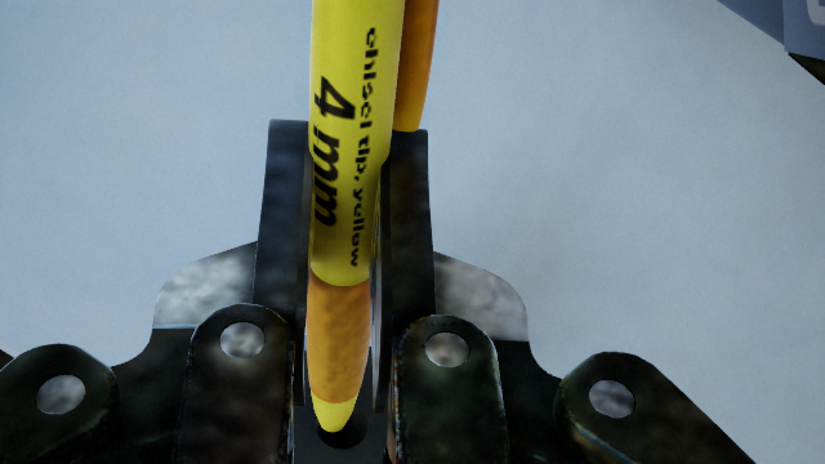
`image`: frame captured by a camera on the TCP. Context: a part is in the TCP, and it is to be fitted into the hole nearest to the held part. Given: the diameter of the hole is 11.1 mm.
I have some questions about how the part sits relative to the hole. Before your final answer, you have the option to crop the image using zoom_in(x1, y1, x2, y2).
zoom_in(240, 274, 430, 464)
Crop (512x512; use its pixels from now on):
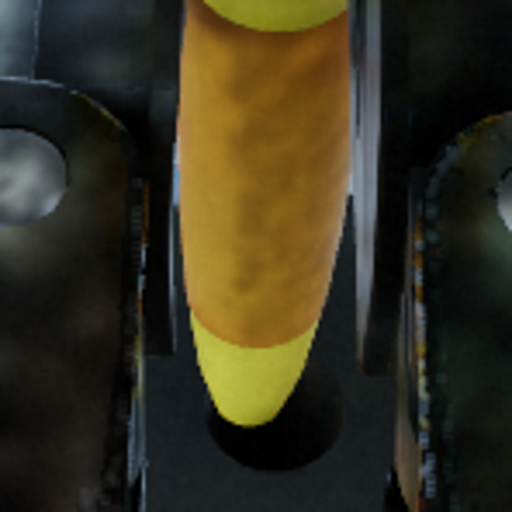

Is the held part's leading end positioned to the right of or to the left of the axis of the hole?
Left

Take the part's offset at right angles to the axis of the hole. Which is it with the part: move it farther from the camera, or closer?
Move it farther from the camera, 4.5 mm.

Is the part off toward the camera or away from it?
toward

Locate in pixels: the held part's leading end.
(249, 398)

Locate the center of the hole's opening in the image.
(274, 407)

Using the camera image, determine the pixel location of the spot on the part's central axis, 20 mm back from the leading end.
(258, 246)

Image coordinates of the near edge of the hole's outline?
(271, 471)

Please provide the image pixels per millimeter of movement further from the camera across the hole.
11.3

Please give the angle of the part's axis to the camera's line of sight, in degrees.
31 degrees

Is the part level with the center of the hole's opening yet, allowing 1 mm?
No

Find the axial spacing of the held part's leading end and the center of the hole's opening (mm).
8.8 mm

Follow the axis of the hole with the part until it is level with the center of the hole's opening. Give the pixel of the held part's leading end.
(245, 457)

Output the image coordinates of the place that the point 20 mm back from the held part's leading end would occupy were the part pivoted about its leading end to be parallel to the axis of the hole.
(256, 248)
